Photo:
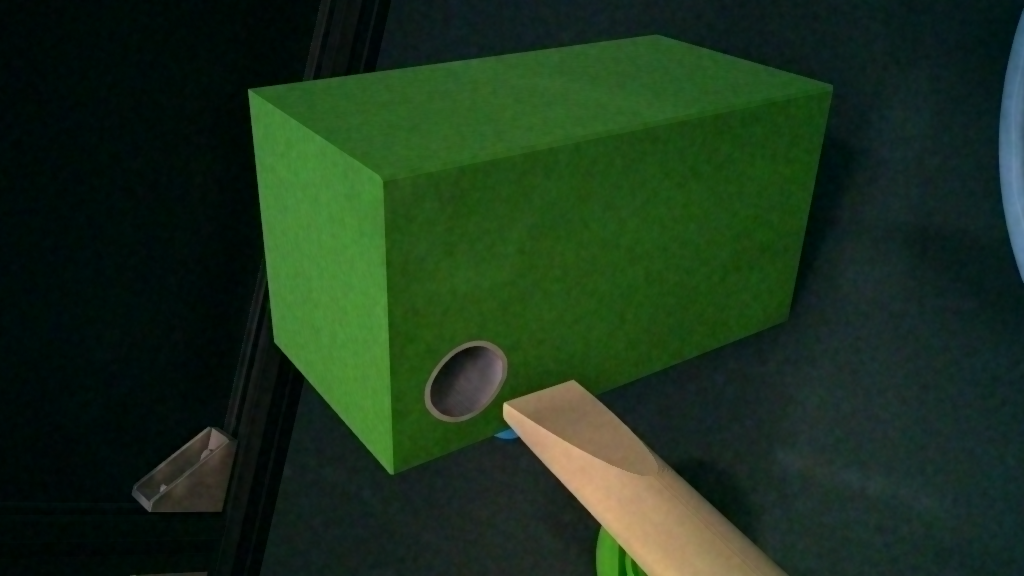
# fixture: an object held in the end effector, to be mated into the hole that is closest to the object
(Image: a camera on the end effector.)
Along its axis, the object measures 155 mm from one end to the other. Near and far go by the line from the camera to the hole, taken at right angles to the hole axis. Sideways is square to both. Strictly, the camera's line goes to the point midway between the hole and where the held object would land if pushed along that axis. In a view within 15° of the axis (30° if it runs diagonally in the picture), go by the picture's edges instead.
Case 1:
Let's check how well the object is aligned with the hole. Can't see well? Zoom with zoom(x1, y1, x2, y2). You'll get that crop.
zoom(300, 56, 820, 576)
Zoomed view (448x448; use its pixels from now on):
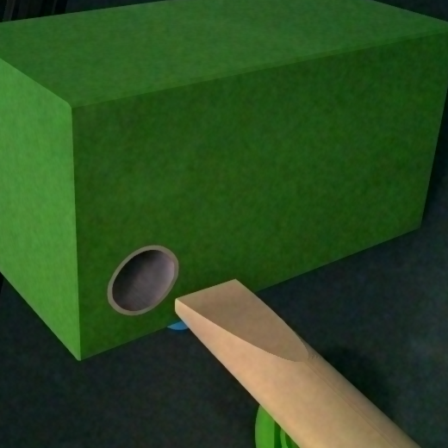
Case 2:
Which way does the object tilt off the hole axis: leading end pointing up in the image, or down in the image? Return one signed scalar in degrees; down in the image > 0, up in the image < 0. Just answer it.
-4
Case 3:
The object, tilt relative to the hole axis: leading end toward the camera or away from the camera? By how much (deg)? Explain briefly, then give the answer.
Leading end at (204, 294)
30 mm back along its center line: (303, 392)
If it were straight, that would be at (317, 386)
The difference has a component of 6.2 px toward the camera
At about 3.4 px/mm, that's 6.2 / 3.4 = 1.8 mm
Its rear end leans asin(1.8 / 30) = 3° that way, so its leading end points away from the camera
So: Away, 3°
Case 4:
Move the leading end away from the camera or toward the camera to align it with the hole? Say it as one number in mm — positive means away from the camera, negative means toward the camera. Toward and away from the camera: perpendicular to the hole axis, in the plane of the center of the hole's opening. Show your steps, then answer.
Leading end at (204, 294), hole at (144, 280)
Gap along the axis ≈ 13.3 mm
Pushed straight in, it lands at (164, 261)
Its miss has a component of 3.6 px away from the camera
Scale that way ≈ 3.58 px/mm
Offset = 3.6 / 3.58 = 1.0 mm
So: -1.0
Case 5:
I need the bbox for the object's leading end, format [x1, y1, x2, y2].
[173, 276, 234, 312]
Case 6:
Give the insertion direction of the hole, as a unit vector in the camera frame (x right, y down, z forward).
[-0.57, -0.40, 0.72]
